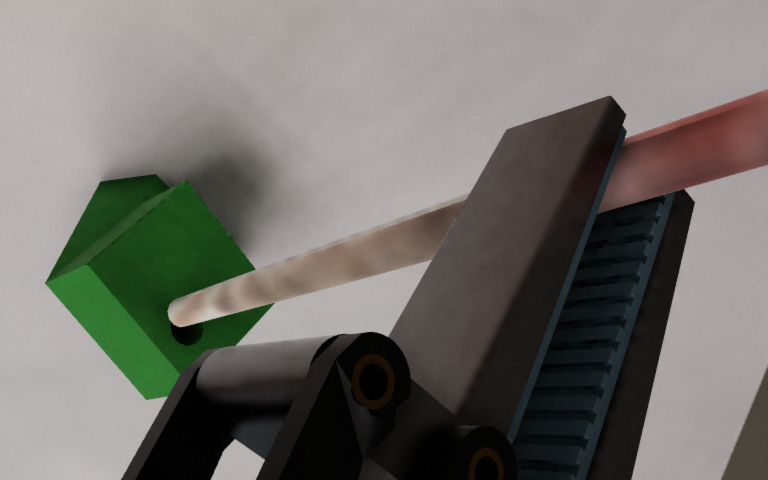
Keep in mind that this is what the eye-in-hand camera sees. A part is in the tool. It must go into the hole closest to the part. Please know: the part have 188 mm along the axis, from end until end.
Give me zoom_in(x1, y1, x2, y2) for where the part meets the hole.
zoom_in(110, 250, 240, 380)
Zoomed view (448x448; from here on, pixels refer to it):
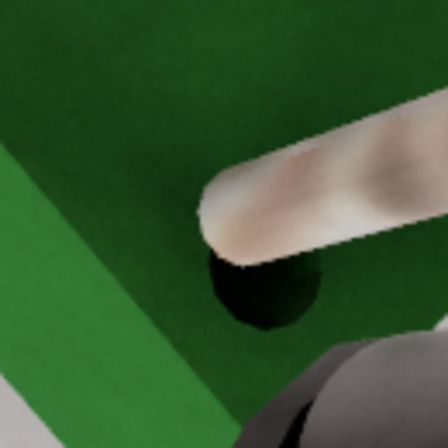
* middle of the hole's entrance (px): (266, 266)
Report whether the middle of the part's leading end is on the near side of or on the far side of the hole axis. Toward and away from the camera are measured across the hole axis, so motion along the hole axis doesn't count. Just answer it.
near side
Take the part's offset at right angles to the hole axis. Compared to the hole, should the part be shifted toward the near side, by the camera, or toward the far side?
Toward the far side, 4 mm.
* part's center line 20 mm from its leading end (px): (369, 176)
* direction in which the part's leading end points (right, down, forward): [-0.67, 0.22, 0.71]
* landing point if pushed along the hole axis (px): (211, 226)
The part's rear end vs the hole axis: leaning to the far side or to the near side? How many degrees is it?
1° to the far side
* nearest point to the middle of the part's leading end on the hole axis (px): (299, 257)
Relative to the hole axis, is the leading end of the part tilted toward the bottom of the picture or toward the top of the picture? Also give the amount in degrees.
0°
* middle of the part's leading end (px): (243, 216)
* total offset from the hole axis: 6 mm
